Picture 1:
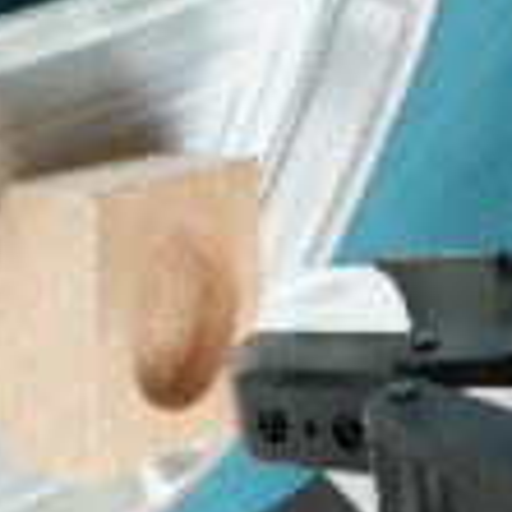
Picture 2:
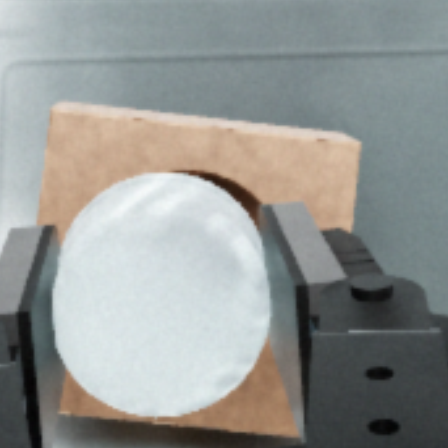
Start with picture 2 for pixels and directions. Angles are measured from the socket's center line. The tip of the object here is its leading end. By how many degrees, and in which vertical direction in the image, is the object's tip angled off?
8° up
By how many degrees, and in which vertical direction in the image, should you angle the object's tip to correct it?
8° down
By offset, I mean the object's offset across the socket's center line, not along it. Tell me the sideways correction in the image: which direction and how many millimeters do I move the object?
Right, 4.2 mm
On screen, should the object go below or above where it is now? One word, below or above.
below
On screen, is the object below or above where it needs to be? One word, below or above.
above
